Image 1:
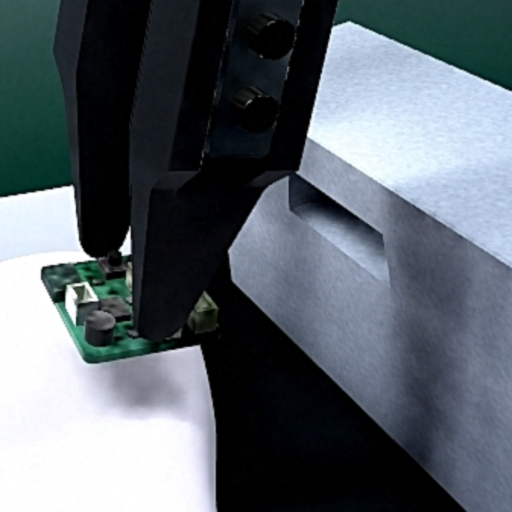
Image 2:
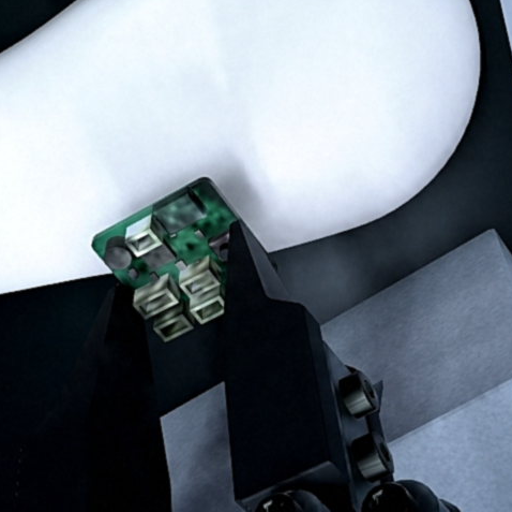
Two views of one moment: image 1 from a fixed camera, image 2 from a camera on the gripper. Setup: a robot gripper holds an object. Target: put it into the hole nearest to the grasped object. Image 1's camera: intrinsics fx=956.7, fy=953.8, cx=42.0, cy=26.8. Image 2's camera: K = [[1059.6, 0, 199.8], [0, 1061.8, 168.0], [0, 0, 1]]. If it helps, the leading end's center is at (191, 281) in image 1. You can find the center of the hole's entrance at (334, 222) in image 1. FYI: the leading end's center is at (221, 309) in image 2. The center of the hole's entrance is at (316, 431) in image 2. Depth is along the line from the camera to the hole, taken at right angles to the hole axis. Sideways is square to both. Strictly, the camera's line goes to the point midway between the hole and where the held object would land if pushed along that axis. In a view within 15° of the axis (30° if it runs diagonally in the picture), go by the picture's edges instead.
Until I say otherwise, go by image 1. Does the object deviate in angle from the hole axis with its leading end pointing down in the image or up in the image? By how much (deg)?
Down, 11.3°
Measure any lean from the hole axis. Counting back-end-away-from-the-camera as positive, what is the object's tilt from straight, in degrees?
-5.6 degrees
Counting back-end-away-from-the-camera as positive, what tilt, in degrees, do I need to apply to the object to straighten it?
5.6 degrees
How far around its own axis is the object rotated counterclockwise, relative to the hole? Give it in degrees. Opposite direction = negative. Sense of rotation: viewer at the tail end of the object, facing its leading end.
-2.7
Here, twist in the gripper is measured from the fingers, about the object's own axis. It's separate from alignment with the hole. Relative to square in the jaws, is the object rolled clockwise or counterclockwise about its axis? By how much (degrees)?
Clockwise, 1.6°
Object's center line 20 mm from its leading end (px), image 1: (78, 299)
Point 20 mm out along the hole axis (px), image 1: (236, 261)
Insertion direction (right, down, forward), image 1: [0.92, -0.28, 0.27]
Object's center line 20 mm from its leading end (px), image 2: (156, 228)
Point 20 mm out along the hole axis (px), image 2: (252, 347)
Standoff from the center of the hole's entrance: 29 mm
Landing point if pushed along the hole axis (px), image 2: (315, 431)
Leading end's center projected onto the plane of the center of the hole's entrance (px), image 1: (335, 224)
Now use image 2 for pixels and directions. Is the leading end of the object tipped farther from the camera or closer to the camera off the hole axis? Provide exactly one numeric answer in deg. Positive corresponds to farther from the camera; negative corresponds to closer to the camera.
12.5
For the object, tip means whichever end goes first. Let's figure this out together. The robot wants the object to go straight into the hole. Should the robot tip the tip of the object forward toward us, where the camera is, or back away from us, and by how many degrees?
Forward toward us, 12.5 degrees.
